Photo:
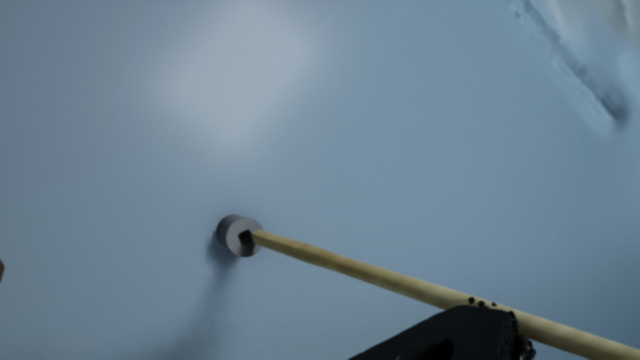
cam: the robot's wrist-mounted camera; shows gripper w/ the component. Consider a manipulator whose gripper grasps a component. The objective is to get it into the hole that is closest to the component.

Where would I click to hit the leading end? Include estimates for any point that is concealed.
[257, 236]

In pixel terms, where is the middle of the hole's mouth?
[245, 237]

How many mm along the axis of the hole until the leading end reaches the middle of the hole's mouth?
Hard to tell from nearly end-on: about 0 to 25 mm. A side view would settle it.

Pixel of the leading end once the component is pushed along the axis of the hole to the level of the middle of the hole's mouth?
[252, 234]

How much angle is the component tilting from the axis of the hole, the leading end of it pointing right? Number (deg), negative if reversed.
-5

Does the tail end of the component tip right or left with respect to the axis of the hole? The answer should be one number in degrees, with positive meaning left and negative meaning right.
-5

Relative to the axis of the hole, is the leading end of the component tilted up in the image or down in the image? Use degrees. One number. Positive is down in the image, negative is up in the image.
-1
